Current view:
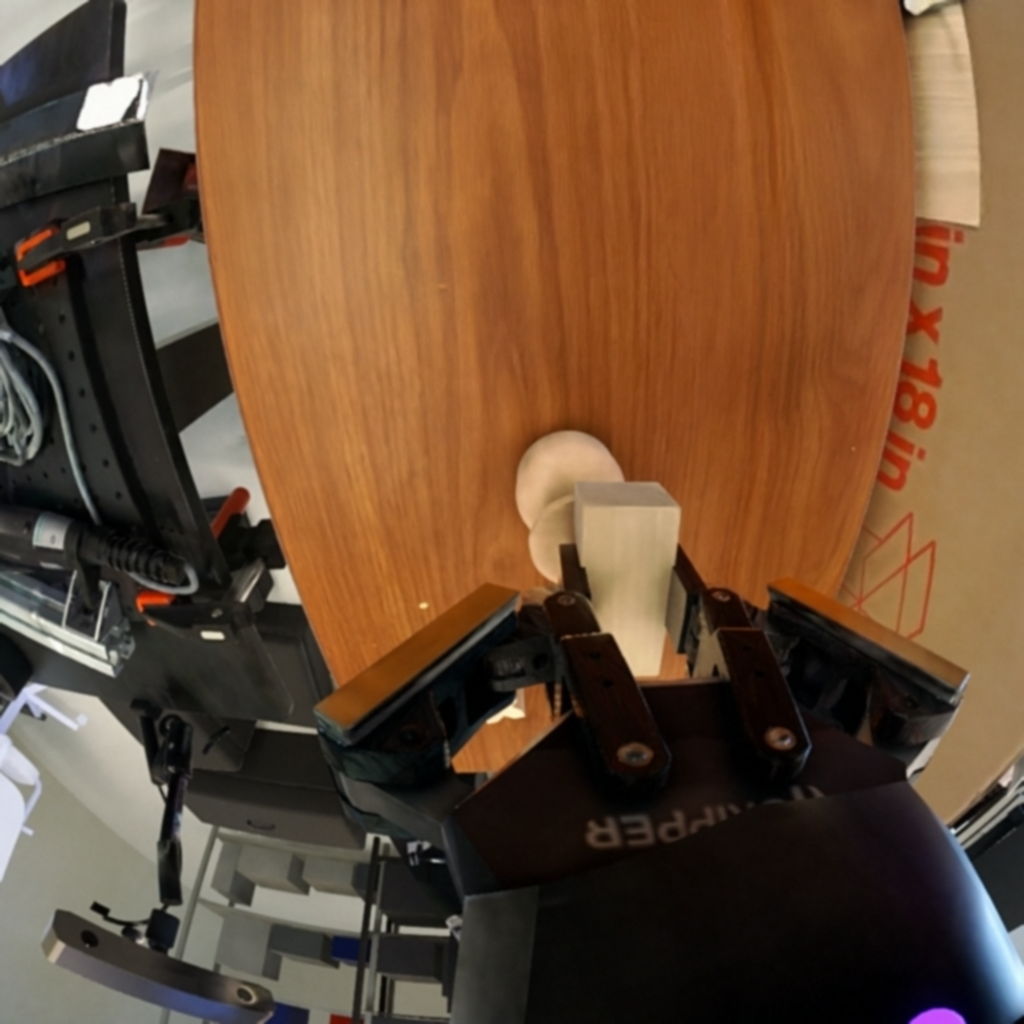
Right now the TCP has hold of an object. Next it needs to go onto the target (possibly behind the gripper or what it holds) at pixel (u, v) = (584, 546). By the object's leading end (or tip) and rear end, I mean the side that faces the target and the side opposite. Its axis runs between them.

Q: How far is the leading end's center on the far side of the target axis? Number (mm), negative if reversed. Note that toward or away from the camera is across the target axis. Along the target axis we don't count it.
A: 4.8
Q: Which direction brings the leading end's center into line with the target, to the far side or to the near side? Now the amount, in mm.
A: near side, 4.8 mm
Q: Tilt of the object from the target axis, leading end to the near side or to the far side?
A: far side
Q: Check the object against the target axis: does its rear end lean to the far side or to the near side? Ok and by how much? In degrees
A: near side, 12.6°
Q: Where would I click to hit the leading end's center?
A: (612,562)
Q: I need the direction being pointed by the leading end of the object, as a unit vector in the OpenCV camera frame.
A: [0.05, -0.32, 0.95]
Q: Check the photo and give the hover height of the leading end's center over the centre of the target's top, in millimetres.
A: 7.9 mm
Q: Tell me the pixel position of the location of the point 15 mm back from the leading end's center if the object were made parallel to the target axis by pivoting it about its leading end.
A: (620,588)
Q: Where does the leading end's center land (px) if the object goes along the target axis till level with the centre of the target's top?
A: (608,549)
